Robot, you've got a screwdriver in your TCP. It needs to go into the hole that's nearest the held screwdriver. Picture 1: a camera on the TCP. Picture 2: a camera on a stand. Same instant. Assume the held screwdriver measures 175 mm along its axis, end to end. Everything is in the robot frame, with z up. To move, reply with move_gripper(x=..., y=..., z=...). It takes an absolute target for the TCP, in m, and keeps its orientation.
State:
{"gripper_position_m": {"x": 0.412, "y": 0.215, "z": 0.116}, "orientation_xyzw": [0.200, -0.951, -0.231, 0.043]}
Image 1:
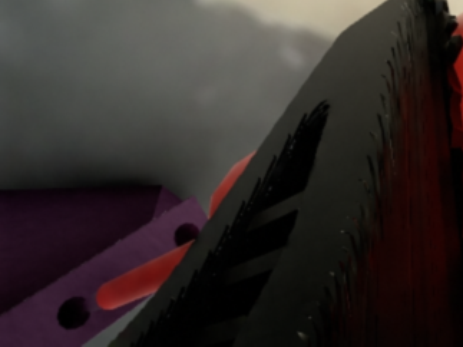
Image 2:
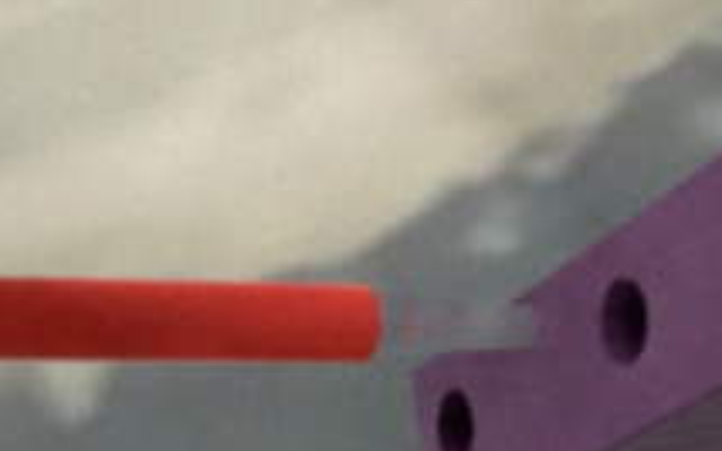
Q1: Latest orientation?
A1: [0.200, -0.951, -0.231, 0.043]

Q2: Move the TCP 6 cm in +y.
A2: move_gripper(x=0.412, y=0.275, z=0.116)
